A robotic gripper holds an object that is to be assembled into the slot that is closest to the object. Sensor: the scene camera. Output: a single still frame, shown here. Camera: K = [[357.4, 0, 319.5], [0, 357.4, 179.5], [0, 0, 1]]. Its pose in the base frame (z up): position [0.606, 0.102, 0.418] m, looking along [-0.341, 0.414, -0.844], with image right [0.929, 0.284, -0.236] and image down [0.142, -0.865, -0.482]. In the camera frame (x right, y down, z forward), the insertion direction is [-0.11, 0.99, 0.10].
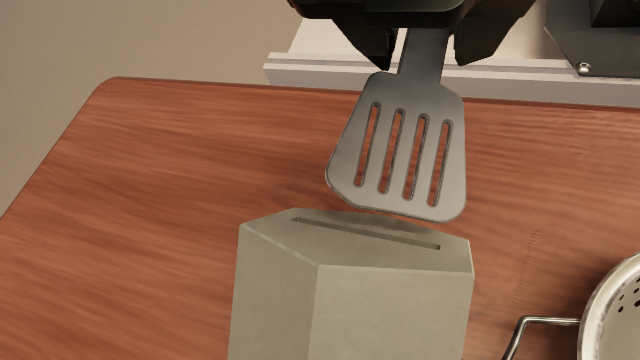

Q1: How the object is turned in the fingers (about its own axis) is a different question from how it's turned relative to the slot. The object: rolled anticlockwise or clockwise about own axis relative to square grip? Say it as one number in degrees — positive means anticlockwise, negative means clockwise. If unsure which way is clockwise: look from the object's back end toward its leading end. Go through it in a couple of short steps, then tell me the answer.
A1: Across its leading end, its midline runs from (340, 203) to (437, 228)
Square in the fingers, that would run from (342, 206) to (440, 226)
So it's rolled about 20° anticlockwise
So: 20
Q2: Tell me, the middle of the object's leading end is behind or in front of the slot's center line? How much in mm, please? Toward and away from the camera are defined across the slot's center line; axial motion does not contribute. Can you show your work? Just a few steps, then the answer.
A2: Leading end at (388, 216), slot at (361, 231)
Gap along the axis ≈ 5.9 mm
Pushed straight in, it lands at (386, 237)
Its miss has a component of 1.7 px toward the viewer
Scale that way ≈ 0.85 px/mm
Offset = 1.7 / 0.85 = 2.0 mm
So: In front, 2.0 mm
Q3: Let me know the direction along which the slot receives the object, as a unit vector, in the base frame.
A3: [0.00, -0.84, -0.54]
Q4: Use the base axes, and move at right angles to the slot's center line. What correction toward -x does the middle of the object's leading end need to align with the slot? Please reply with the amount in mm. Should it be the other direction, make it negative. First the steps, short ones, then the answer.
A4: Move to the right ≈ -6.9 mm, along [0.98, 0.10, -0.15]
Move away from the viewer ≈ 1.9 mm, along [-0.18, 0.53, -0.83]
x: -6.9 × 0.98 + 1.9 × -0.18 = -7.1 mm
So: 7.1
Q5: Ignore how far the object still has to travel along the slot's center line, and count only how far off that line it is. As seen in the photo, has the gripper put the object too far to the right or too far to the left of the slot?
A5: It has put it too far to the right.
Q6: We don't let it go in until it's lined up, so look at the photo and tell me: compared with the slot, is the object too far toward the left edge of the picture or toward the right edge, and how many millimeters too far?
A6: Toward the right edge, 6.9 mm
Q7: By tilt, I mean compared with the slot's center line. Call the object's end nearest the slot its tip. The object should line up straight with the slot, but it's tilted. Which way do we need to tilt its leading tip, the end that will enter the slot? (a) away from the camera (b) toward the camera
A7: a
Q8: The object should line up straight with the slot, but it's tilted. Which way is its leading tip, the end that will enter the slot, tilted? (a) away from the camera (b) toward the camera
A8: b
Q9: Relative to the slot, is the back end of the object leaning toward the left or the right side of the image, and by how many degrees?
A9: Toward the right side, 5 degrees
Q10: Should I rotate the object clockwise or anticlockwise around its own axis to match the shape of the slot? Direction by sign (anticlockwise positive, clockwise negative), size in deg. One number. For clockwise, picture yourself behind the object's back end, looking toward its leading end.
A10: -20
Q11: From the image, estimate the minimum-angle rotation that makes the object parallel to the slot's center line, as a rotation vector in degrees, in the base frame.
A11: [19, -1, 1]
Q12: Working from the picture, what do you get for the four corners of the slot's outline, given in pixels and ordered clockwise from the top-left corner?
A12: (288, 220), (297, 216), (440, 244), (439, 250)
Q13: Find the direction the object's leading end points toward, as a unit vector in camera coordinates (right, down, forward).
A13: [-0.25, 0.95, -0.20]
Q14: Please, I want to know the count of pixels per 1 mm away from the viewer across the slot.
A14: 0.8
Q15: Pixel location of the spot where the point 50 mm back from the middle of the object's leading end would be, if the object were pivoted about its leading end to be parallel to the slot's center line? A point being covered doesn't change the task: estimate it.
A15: (415, 24)
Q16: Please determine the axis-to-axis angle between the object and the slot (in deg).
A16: 19°
